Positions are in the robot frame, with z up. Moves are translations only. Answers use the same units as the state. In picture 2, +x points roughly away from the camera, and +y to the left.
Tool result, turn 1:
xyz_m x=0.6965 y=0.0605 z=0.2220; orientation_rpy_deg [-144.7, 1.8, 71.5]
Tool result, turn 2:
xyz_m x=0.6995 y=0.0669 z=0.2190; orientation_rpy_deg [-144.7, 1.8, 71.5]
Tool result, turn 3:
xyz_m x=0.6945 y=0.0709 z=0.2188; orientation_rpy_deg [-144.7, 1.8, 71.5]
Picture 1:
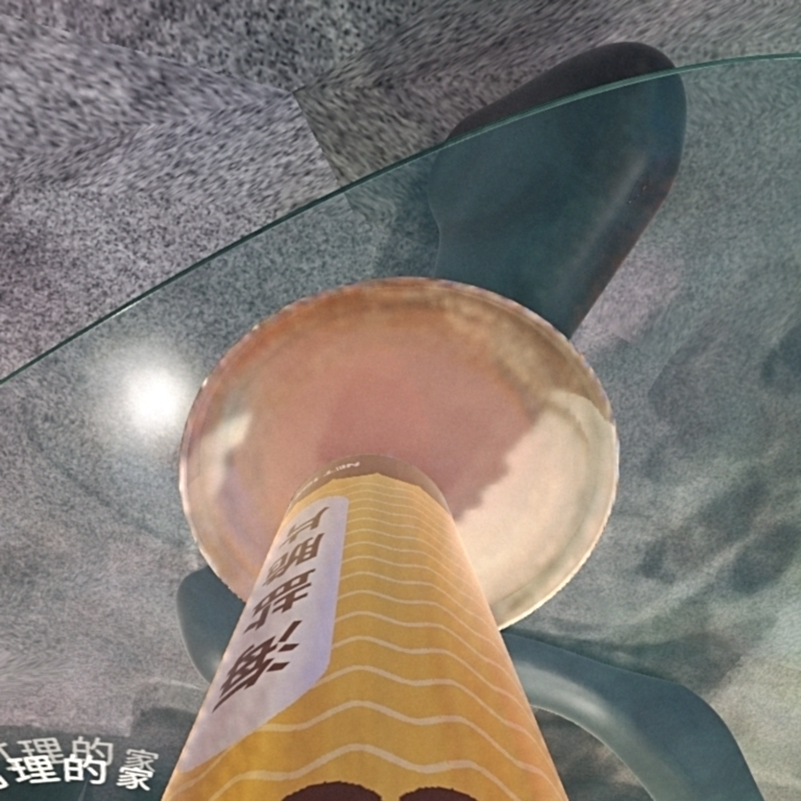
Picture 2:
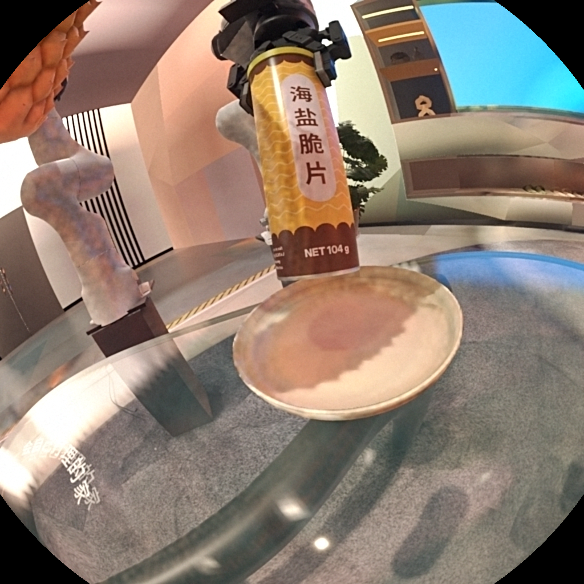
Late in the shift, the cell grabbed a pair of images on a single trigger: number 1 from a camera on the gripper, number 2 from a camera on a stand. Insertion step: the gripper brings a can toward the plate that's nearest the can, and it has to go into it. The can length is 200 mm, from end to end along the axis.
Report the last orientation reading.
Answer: [-144.7, 1.8, 71.5]
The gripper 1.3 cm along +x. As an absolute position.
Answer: x=0.7075 y=0.0709 z=0.2188
